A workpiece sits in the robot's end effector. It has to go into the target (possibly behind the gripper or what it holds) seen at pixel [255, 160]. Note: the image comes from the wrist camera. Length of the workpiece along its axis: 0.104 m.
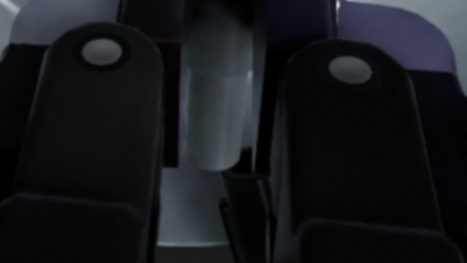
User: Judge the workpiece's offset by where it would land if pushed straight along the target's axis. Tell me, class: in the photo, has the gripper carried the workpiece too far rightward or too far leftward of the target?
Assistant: It has carried it too far leftward.
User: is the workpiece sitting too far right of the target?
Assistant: no
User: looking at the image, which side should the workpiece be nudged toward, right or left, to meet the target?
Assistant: right
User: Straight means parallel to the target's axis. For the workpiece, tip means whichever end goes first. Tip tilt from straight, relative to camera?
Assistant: 15° away from the camera.
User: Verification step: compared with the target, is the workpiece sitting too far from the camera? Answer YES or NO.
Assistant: NO
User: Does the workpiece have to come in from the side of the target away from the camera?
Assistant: No
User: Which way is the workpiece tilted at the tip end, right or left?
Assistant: Left
